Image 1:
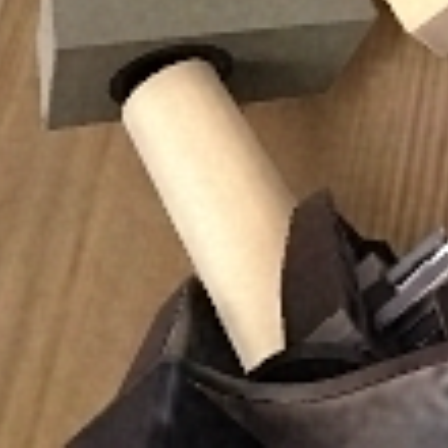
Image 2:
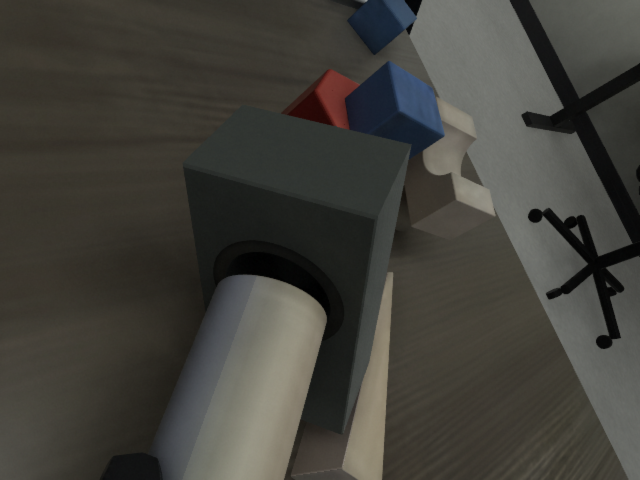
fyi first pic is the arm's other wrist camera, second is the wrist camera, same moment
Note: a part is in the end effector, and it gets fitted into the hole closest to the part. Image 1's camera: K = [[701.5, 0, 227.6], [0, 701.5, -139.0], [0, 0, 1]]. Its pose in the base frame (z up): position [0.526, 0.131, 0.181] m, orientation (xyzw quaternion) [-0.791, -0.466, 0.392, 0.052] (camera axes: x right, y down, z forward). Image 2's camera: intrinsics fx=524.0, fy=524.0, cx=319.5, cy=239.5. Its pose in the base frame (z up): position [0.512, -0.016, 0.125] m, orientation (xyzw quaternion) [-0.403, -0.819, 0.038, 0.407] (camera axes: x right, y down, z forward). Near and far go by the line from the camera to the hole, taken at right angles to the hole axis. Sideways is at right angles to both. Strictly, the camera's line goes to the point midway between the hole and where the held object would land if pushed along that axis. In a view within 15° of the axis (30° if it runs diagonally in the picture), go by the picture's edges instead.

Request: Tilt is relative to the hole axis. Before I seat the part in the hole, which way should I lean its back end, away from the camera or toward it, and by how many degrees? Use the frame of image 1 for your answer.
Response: Away from the camera, by 2 degrees.
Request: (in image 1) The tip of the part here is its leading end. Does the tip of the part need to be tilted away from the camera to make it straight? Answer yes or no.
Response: no
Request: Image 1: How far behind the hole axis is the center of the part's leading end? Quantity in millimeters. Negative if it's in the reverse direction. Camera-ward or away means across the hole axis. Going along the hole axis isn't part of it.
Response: -1.5
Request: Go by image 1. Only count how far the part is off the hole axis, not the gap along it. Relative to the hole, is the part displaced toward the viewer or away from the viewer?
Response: Toward the viewer
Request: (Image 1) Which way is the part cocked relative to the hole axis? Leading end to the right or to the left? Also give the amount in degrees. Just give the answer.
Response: 16° left
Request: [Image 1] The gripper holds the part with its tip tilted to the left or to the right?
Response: The tip is tilted to the left.
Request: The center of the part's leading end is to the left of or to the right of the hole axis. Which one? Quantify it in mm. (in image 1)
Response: 2.1 mm left
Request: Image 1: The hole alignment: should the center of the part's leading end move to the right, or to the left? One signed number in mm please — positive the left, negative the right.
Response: -2.1
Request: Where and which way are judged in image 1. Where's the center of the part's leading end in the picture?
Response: (168, 92)
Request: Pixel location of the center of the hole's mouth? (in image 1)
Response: (172, 78)
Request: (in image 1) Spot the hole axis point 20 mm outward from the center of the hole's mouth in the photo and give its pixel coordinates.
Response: (186, 144)
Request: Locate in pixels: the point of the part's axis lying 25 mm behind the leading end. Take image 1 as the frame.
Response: (209, 167)
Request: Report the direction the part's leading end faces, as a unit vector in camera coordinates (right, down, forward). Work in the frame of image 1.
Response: [-0.50, -0.60, 0.62]
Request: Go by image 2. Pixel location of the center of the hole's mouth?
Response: (276, 295)
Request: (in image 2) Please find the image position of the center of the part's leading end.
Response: (272, 303)
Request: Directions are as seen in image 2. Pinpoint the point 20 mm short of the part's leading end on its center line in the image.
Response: (247, 376)
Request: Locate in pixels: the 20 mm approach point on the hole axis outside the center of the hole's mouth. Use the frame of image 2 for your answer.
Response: (242, 353)
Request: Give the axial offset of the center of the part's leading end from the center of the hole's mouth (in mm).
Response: 4.6
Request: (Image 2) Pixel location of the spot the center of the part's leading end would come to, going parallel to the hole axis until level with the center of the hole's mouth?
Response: (279, 290)
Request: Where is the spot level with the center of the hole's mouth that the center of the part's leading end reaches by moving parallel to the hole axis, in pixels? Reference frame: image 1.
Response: (165, 78)
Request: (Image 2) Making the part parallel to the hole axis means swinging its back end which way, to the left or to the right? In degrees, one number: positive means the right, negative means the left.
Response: -11
